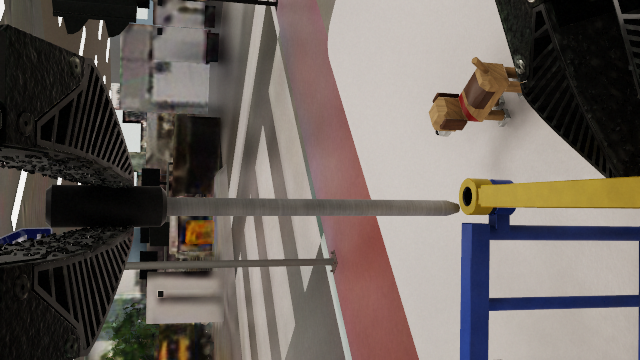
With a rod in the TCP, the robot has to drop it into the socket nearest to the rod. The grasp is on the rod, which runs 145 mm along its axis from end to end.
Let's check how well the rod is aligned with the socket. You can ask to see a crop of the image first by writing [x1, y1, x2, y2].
[370, 150, 490, 270]
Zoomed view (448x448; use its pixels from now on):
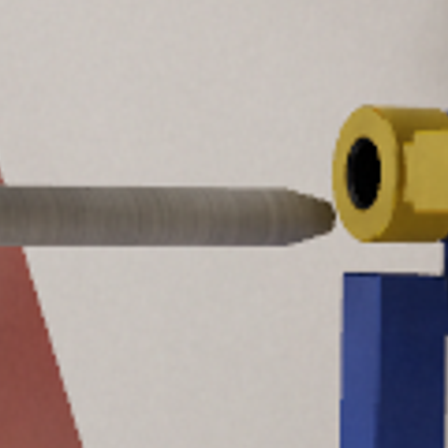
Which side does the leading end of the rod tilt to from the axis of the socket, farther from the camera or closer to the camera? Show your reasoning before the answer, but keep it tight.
Leading end at [326, 217]
30 mm back along its center line: [65, 216]
If it were straight, that would be at [51, 212]
The difference has a component of 12.2 px closer to the camera
At about 3.66 px/mm, that's 12.2 / 3.66 = 3.3 mm
Its back end leans asin(3.3 / 30) = 6° that way, so its leading end points farther from the camera
Answer: farther
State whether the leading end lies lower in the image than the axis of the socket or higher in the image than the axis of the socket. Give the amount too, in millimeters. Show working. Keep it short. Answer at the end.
Leading end at [326, 217], socket at [362, 173]
Gap along the axis ≈ 2.7 mm
Pushed straight in, it lands at [350, 217]
Its miss has a component of 44.4 px down in the image
Scale that way ≈ 9.78 px/mm
Offset = 44.4 / 9.78 = 4.5 mm
Answer: 4.5 mm lower
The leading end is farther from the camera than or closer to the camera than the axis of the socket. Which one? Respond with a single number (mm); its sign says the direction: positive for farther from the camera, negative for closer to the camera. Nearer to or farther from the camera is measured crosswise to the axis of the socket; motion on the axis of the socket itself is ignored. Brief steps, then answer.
Leading end at [326, 217], socket at [362, 173]
Gap along the axis ≈ 2.7 mm
Pushed straight in, it lands at [350, 217]
Its miss has a component of 11.9 px farther from the camera
Scale that way ≈ 4.69 px/mm
Offset = 11.9 / 4.69 = 2.5 mm
Answer: 2.5
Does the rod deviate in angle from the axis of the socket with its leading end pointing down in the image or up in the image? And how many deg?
1° up
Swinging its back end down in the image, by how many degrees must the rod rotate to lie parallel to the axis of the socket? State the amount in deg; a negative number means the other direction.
-1
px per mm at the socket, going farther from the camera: 4.7
